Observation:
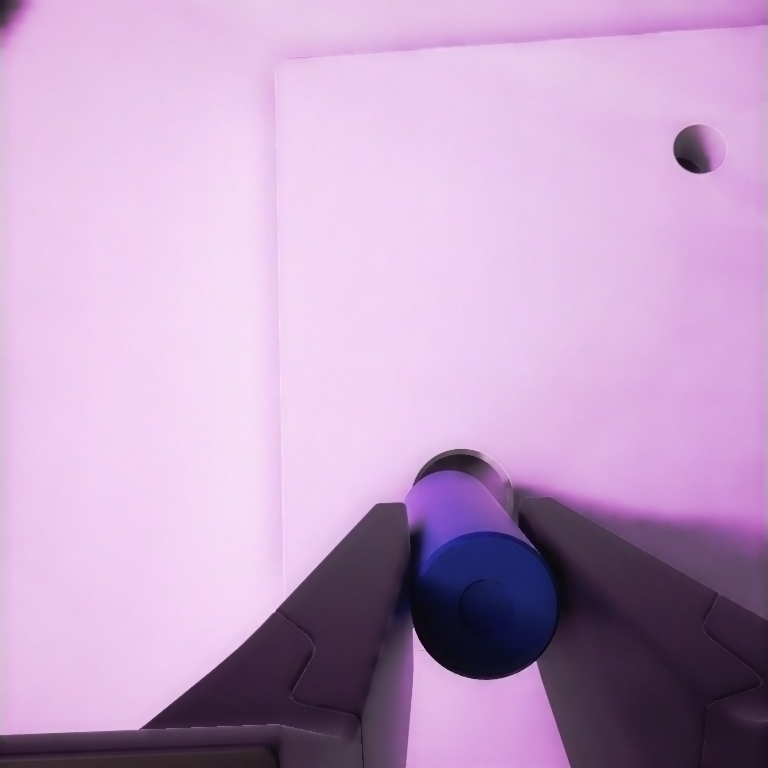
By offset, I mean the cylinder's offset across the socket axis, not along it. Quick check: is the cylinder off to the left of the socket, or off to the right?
It's off to the left.
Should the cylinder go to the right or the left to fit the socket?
It should go to the right.
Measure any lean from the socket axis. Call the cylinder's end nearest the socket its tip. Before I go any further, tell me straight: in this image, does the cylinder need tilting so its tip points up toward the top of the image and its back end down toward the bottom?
No
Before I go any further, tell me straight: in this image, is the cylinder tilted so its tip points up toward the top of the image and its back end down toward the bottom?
Yes
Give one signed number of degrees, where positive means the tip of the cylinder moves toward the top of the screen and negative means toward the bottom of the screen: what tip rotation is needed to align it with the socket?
-10
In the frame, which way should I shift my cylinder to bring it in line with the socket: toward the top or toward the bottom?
top
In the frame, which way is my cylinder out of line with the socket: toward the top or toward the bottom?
bottom
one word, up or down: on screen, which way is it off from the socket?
down
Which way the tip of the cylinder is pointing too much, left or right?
It points too much to the left.
